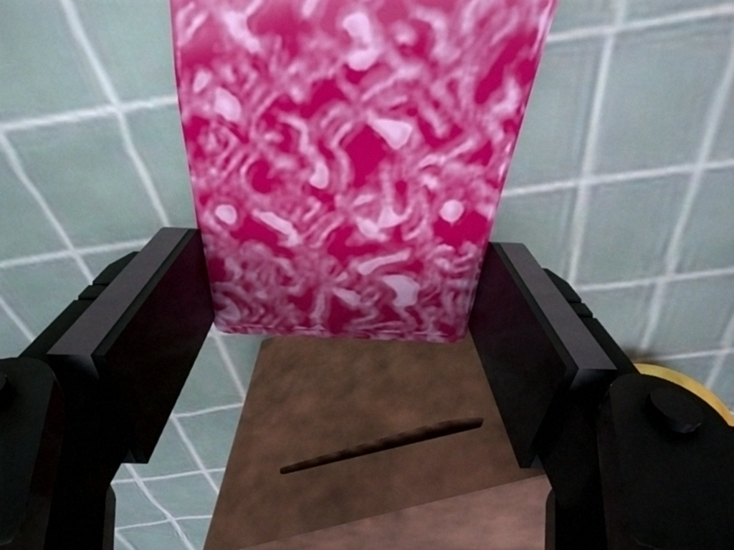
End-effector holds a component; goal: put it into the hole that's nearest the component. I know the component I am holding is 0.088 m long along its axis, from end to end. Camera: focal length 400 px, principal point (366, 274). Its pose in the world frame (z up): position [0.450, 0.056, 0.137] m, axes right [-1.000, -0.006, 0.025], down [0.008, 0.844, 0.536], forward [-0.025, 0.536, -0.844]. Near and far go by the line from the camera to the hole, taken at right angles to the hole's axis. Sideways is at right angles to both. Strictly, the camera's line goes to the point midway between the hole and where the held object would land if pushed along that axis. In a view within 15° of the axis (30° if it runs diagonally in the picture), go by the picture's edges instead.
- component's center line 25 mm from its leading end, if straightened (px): (291, 251)
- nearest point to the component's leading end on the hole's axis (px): (314, 348)
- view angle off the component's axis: 49°
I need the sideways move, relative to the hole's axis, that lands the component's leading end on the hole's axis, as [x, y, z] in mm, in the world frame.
[6.5, 2.7, 0.2]
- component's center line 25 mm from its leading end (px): (349, 242)
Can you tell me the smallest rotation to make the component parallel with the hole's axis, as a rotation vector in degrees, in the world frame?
[0, 0, 27]
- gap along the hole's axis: 40 mm
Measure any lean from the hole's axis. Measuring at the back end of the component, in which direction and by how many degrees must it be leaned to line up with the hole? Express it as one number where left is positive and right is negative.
+25°
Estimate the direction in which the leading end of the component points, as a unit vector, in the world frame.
[0.09, 1.00, 0.01]
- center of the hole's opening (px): (376, 444)
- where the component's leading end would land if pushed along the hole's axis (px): (399, 437)
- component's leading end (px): (341, 338)
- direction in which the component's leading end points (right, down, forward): [-0.10, 0.84, 0.53]
